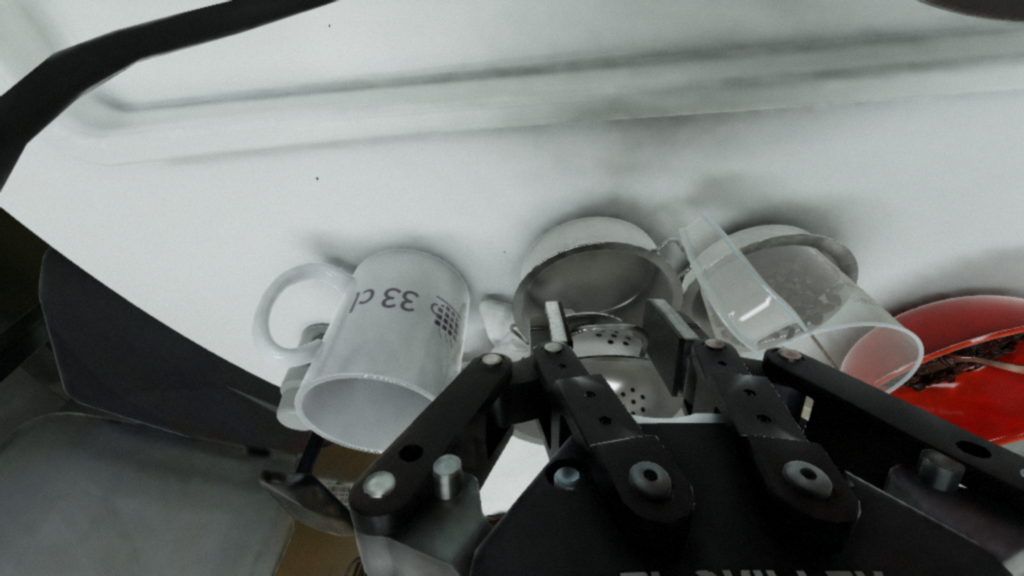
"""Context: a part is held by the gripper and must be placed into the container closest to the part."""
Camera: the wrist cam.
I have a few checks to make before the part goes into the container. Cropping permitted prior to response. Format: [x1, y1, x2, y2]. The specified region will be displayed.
[400, 120, 760, 480]
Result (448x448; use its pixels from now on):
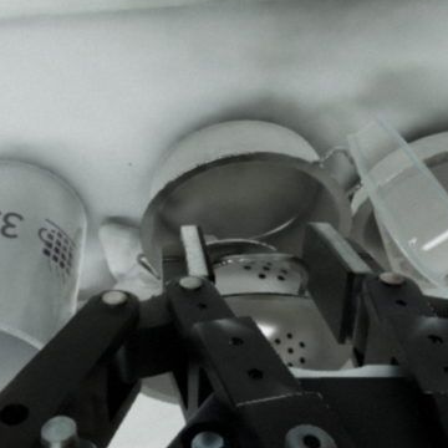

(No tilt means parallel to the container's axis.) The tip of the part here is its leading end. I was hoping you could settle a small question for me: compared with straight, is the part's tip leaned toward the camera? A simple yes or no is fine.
Yes

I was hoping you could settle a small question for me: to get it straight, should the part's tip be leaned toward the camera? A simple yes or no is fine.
No
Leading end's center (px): (226, 277)
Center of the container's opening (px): (243, 236)
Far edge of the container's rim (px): (251, 293)
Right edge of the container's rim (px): (341, 222)
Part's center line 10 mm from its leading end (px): (228, 296)
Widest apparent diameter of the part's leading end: 126 px
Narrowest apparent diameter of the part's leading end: 69 px
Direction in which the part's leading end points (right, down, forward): [0.00, -0.75, 0.66]
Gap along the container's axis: 2.31 cm
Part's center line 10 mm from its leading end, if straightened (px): (228, 295)
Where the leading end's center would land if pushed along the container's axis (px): (221, 240)
